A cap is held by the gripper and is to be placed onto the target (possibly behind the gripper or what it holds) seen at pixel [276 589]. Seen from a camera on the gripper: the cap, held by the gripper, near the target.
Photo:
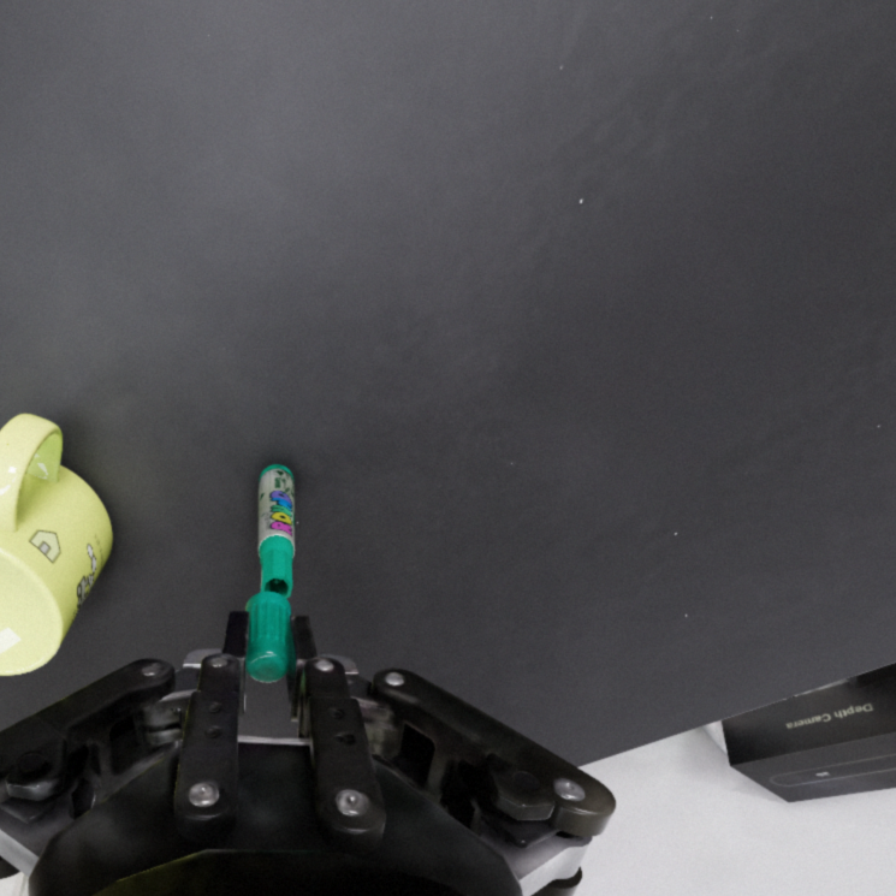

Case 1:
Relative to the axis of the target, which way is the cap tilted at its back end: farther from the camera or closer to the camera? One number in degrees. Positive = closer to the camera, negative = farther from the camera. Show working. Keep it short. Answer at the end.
Leading end at (267, 609)
30 mm back along its center line: (266, 664)
If it were straight, that would be at (266, 661)
The difference has a component of 2.5 px farther from the camera
At about 2.27 px/mm, that's 2.5 / 2.27 = 1.1 mm
Its back end leans asin(1.1 / 30) = 2° that way, so its leading end points closer to the camera
Answer: -2
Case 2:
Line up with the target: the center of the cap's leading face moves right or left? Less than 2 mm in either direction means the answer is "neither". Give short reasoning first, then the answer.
Leading end at (267, 609), target at (276, 589)
Gap along the axis ≈ 13.7 mm
Pushed straight on, it lands at (268, 590)
Its miss has a component of 8.3 px left
Scale that way ≈ 2.51 px/mm
Offset = 8.3 / 2.51 = 3.3 mm
Answer: right
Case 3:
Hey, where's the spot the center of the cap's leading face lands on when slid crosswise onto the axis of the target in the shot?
(276, 608)
